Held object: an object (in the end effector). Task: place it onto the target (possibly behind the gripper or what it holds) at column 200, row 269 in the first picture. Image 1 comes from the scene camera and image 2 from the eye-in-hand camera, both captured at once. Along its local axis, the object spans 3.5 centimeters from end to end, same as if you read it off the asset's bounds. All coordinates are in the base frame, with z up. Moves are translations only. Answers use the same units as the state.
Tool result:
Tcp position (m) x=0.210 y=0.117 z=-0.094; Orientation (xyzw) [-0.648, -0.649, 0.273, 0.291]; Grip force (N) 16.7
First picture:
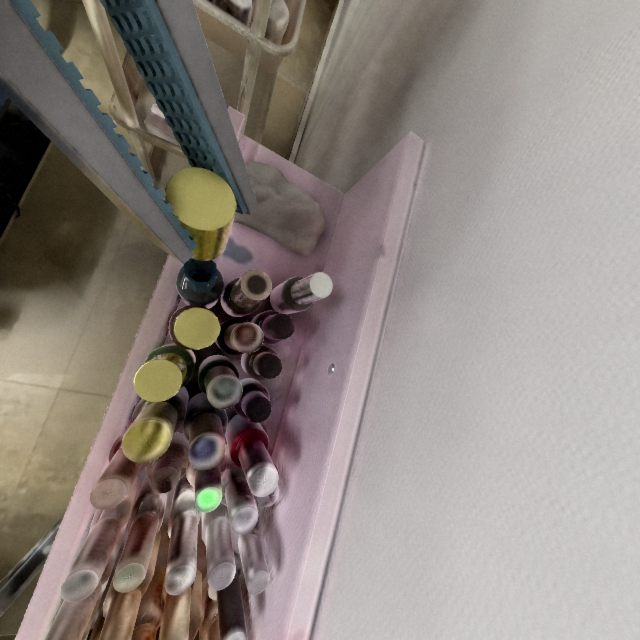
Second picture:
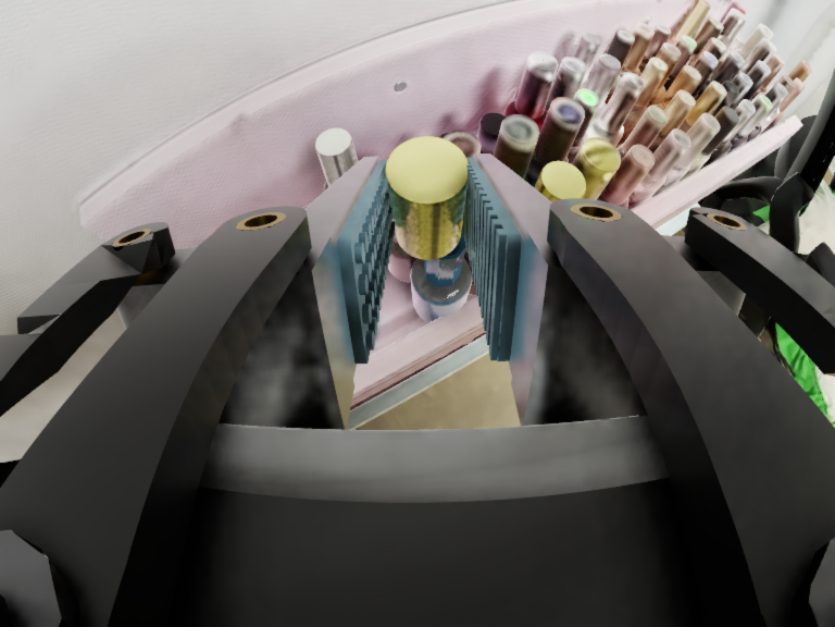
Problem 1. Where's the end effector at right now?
x=0.210 y=0.117 z=-0.094
